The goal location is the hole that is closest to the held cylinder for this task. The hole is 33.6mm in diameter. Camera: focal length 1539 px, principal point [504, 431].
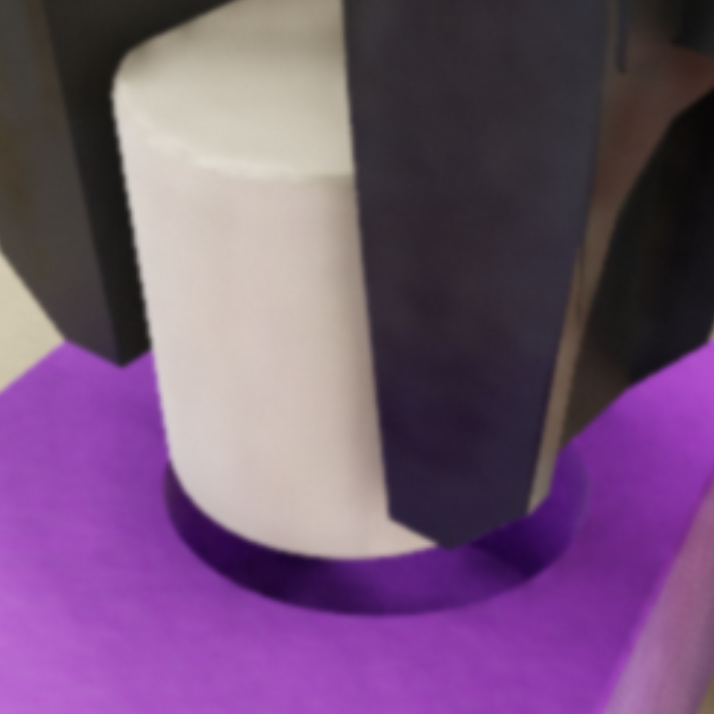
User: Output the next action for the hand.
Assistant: Tilt the held cylinder's top 3° right and 5° away from the camera, pivoting on its bottom. Then guide it straight in.
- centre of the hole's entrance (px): [379, 476]
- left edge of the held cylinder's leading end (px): [171, 438]
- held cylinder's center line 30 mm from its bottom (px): [341, 74]
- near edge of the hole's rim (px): [378, 616]
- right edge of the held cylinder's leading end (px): [549, 428]
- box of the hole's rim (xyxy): [163, 364, 590, 615]
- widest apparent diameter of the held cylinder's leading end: 380 px
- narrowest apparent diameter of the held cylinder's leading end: 238 px
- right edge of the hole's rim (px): [588, 478]
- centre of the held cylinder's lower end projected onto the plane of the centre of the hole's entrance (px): [361, 485]
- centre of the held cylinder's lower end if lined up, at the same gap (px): [380, 424]
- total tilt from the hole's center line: 5°
